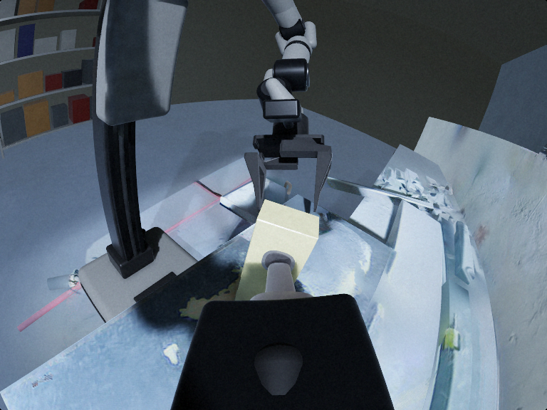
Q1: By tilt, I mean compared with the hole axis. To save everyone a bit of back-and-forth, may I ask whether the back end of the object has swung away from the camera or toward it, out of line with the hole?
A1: Away
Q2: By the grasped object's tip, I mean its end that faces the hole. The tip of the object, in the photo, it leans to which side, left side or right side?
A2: left
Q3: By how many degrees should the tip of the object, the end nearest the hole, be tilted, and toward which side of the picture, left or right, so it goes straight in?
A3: 13.7° to the right
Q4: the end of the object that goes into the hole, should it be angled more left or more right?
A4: right
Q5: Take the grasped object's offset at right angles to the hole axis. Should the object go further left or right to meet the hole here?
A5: left
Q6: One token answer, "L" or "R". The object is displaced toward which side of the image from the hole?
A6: R
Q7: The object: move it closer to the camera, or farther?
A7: Farther
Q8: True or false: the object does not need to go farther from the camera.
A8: False
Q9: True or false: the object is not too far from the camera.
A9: True
